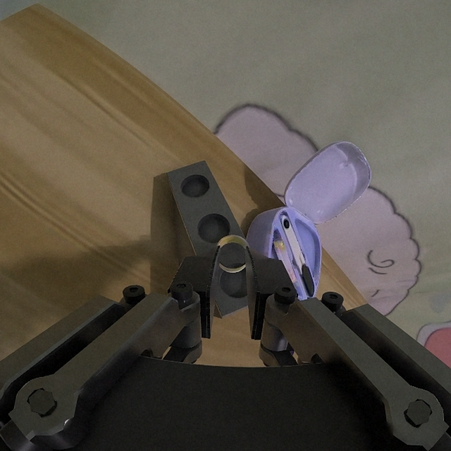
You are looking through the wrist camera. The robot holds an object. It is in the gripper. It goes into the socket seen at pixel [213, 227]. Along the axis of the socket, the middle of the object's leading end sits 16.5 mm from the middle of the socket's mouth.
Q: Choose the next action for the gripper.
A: Swing the object's back end 4° away from the camera, pivoting on its leading end. Shift the object 1.20 cm left and 2.80 cm away from the camera. Then slide it straight in.
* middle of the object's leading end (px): (232,256)
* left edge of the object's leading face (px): (216,256)
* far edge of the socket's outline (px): (213,213)
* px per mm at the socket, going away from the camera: 1.2
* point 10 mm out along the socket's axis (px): (213,221)
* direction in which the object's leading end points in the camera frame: [0.01, 0.39, 0.92]
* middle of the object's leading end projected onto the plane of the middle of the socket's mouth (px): (231,264)
